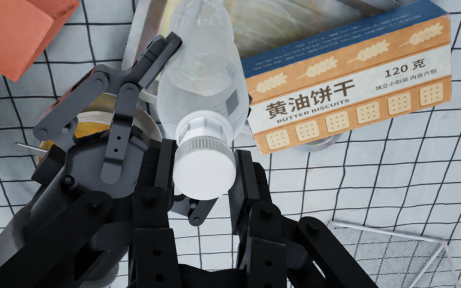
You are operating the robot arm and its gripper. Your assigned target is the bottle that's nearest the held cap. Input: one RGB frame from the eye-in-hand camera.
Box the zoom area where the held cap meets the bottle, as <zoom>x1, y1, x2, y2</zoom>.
<zoom>170, 100, 270, 200</zoom>
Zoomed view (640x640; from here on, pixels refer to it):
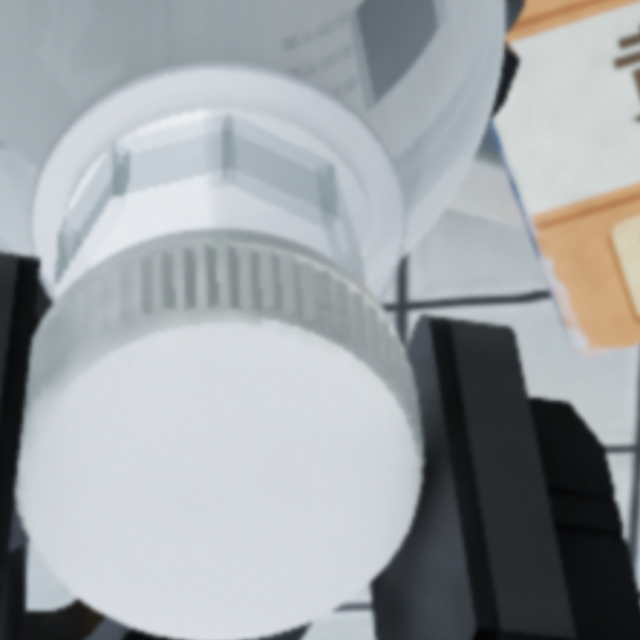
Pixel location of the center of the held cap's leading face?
[216, 395]
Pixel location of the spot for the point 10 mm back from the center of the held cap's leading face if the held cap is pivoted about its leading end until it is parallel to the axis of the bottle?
[218, 478]
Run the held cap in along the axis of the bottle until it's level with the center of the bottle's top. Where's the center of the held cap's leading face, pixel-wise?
[213, 320]
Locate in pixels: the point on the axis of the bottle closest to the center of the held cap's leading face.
[213, 379]
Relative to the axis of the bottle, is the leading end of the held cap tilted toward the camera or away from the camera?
Away
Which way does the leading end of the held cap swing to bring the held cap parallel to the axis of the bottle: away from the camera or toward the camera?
Toward
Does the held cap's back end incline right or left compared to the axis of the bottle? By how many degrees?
1° right
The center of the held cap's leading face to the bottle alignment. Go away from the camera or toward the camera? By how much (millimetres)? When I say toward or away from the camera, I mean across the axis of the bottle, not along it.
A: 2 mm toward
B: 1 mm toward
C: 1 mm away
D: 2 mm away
A
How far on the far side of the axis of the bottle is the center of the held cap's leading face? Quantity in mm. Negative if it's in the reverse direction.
2
